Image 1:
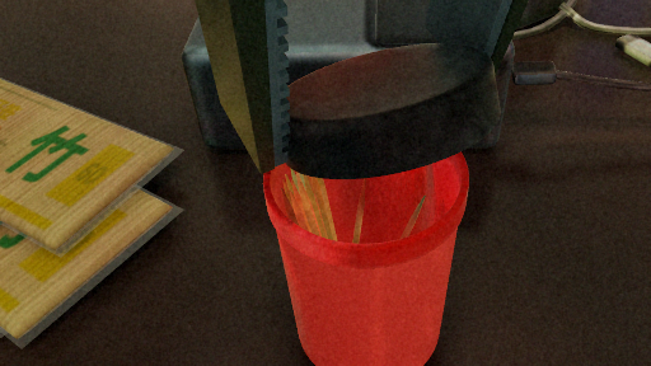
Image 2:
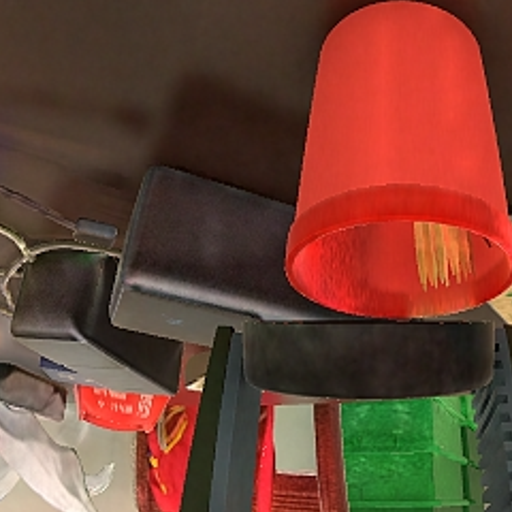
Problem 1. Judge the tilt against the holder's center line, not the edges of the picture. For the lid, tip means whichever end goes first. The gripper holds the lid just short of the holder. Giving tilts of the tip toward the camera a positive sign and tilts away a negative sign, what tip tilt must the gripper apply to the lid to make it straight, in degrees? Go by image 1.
-17°
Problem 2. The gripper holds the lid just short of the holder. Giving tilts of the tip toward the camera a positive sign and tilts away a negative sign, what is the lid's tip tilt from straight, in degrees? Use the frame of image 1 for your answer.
+17°
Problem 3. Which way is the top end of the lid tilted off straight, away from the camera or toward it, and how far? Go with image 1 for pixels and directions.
Away from the camera, 17 degrees
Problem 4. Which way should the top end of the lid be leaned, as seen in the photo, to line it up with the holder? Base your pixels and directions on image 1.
Right
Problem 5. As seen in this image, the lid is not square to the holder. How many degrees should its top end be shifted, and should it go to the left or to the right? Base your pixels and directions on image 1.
11 degrees, to the right
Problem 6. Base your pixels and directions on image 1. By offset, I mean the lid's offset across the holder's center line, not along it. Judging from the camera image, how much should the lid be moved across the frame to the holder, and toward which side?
5.6 mm toward the left
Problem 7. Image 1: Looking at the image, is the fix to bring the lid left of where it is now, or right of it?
The fix is to bring it left.
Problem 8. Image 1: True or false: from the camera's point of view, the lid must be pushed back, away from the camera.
False
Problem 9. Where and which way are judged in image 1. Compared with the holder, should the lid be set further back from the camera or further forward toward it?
Further forward
